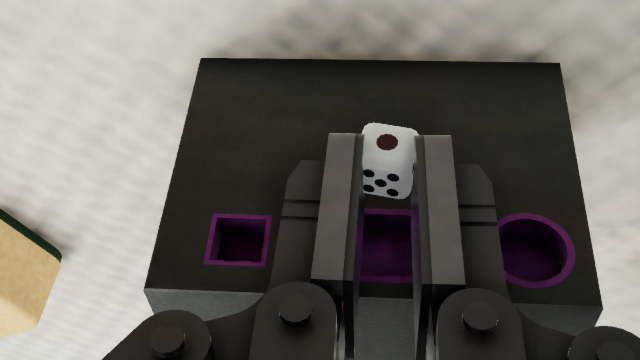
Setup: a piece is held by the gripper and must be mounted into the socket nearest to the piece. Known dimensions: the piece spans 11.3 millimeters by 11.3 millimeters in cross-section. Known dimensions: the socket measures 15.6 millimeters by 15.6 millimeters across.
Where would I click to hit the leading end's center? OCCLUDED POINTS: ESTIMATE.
[386, 178]
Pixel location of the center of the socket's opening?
[381, 244]
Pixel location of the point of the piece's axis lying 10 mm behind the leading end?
[387, 146]
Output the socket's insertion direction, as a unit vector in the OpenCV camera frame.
[0.05, 0.62, 0.78]
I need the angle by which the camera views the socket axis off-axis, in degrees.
34
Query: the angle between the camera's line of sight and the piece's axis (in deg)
38
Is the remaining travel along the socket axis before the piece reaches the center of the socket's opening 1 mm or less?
No
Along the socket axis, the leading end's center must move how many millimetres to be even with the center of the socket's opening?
15.6 mm
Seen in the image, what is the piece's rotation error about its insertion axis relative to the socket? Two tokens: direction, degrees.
clockwise 11
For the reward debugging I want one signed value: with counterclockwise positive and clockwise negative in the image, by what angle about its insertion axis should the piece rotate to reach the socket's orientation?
11°
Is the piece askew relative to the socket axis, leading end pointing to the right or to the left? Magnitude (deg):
0°
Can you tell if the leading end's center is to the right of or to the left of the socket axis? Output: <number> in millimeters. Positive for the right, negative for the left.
0.5
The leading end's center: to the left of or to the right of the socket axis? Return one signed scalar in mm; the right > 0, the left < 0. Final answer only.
0.5
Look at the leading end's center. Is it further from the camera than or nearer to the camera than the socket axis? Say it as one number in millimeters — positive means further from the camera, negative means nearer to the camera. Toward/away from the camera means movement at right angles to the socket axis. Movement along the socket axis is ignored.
5.4
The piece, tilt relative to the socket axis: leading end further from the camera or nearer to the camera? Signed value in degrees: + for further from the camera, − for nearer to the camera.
0
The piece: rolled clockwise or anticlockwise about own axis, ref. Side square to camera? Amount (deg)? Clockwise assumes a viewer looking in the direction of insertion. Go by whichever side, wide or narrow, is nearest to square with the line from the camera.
11° clockwise
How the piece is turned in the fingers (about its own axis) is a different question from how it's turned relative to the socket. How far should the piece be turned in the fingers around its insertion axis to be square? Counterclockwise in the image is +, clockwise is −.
11°
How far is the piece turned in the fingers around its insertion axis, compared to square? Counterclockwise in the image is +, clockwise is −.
-11°
